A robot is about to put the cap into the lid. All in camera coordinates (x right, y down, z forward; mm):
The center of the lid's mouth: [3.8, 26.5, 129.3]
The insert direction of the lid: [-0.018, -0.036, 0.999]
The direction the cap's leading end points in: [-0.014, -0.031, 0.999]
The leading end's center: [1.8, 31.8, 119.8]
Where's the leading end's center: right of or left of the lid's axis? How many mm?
left, 2.2 mm
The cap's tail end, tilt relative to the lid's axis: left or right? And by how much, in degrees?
0 degrees
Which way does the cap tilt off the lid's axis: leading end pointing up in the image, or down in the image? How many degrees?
0 degrees
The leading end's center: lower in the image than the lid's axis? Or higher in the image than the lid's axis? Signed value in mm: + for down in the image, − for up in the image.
4.9
